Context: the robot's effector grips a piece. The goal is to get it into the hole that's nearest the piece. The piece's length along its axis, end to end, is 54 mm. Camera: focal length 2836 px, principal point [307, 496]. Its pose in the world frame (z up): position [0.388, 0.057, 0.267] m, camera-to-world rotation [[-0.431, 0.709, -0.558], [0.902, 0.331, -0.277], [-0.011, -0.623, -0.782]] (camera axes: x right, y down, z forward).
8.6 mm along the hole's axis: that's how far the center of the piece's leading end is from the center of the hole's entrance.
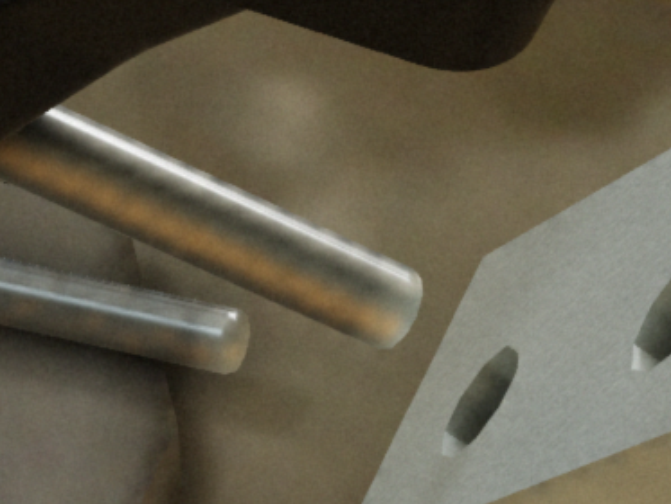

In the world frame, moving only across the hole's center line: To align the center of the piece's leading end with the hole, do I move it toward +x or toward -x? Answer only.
+x
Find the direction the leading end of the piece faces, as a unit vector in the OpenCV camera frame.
[0.87, 0.37, 0.33]
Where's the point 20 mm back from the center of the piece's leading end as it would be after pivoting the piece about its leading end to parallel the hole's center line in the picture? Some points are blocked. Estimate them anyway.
[202, 183]
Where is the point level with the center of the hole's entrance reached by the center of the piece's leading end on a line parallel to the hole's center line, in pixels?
[492, 369]
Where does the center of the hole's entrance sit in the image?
[480, 400]
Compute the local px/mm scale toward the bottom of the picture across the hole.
12.3
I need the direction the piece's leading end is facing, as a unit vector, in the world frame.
[-0.30, 0.81, -0.50]
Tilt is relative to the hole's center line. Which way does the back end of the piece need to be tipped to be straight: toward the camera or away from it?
The back end needs to be tipped away from the camera.
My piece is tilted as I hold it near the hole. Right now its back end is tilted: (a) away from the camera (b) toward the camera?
b
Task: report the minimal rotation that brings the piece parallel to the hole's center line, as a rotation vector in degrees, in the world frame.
[0, -5, -8]
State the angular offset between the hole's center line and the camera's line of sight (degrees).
74.0
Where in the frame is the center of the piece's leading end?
[406, 314]
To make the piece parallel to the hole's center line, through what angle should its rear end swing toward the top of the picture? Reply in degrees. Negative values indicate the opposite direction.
7.7
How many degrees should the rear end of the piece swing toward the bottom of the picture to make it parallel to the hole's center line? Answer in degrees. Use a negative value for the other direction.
-7.7
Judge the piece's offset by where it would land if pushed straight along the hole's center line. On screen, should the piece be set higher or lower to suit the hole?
lower
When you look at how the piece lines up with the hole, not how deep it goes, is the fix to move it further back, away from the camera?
No
